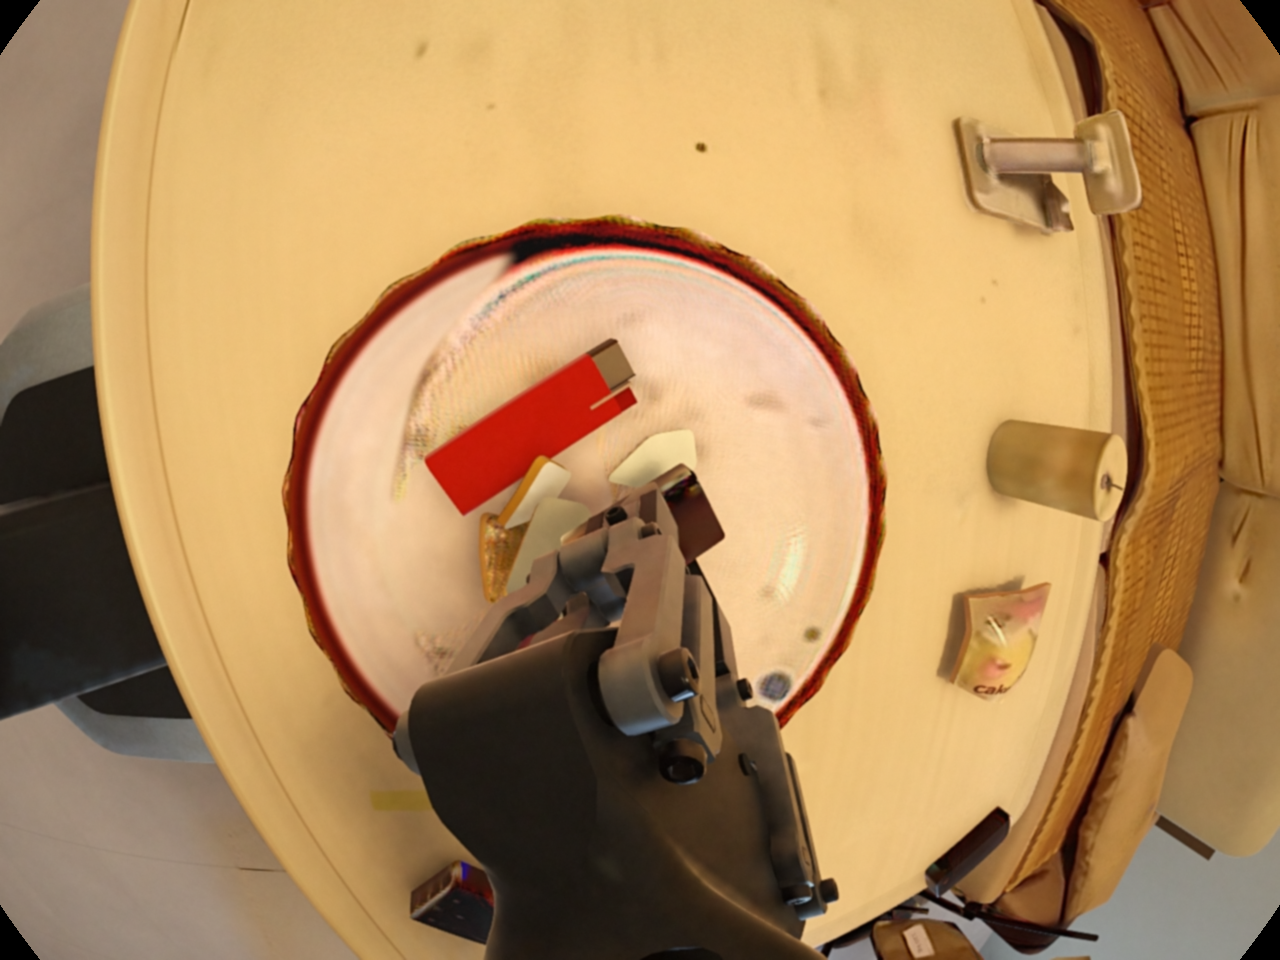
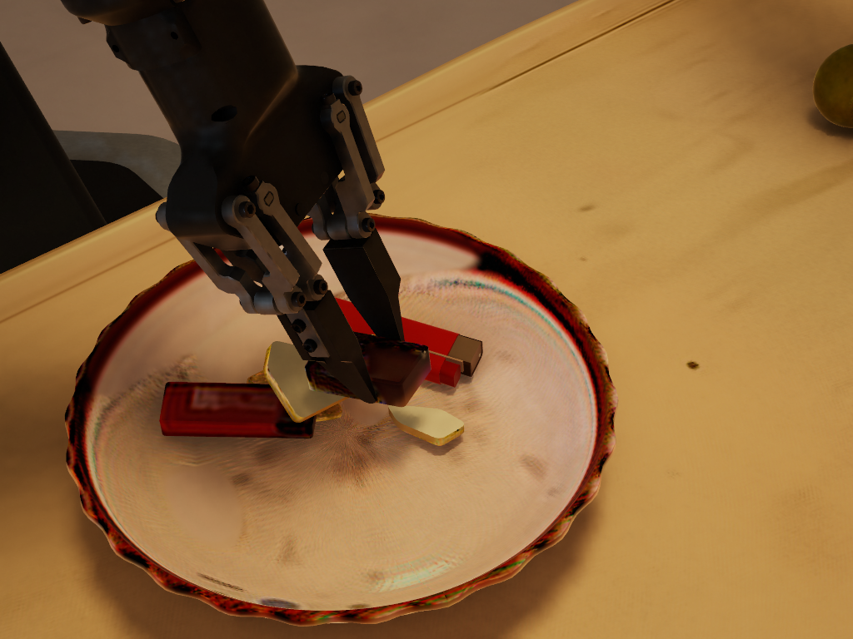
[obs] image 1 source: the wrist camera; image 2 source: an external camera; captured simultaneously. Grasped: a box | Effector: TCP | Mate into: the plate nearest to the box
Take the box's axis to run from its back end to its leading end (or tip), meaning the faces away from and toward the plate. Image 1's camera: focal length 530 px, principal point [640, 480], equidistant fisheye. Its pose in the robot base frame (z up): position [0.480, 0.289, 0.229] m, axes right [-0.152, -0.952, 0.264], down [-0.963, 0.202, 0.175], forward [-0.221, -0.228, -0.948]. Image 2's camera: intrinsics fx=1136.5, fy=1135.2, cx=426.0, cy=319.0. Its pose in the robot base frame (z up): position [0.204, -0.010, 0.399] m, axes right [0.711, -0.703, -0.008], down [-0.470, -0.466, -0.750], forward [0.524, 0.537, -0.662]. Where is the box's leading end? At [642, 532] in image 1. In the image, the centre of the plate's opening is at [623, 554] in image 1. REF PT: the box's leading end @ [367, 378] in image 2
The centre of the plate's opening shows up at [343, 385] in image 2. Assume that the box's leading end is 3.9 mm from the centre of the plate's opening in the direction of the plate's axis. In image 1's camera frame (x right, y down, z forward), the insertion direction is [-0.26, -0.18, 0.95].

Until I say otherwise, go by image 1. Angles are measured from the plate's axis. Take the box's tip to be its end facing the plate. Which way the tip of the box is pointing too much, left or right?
It points too much to the right.

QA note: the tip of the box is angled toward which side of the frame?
Right

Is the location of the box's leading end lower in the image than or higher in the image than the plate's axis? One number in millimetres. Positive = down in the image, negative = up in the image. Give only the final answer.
-8.5

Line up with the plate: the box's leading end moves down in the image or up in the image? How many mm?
down, 8.5 mm

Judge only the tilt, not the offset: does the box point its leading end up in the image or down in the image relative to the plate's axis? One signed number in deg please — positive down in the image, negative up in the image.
-3

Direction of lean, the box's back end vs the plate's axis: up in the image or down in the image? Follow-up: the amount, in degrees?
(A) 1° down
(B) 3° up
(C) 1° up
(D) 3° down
D
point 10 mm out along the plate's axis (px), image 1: [631, 564]
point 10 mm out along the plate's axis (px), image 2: [342, 368]
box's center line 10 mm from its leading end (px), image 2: [364, 360]
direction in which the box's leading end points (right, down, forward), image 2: [0.11, 0.78, 0.61]
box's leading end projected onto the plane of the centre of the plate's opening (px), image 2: [368, 384]
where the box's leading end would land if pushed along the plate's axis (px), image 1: [639, 529]
